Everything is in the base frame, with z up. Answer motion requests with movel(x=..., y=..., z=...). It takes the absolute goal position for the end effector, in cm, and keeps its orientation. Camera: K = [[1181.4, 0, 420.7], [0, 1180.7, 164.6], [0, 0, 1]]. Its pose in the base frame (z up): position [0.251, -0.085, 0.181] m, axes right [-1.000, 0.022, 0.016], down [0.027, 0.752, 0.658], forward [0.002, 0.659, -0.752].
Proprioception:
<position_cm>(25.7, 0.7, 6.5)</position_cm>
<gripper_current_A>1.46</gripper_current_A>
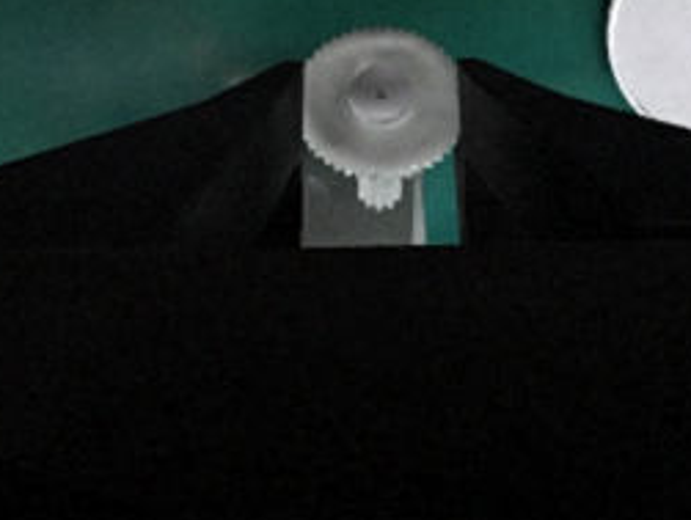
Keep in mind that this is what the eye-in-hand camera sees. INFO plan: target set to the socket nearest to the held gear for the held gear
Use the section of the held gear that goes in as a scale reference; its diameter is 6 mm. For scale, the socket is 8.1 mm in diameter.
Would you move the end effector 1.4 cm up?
movel(x=25.7, y=0.7, z=7.9)
